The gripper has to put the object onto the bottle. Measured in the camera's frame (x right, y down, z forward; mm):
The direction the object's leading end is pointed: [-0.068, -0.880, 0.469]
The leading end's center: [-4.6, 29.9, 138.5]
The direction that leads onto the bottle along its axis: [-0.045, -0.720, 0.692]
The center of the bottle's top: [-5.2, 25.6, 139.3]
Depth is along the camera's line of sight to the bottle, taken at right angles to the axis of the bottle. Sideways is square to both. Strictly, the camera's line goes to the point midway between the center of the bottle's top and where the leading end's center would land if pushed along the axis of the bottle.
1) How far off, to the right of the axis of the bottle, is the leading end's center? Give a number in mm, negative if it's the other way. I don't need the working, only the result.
0.5

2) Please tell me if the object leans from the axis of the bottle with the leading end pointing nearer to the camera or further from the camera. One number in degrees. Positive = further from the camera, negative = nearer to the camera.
-15.7

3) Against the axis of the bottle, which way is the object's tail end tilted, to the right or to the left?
right
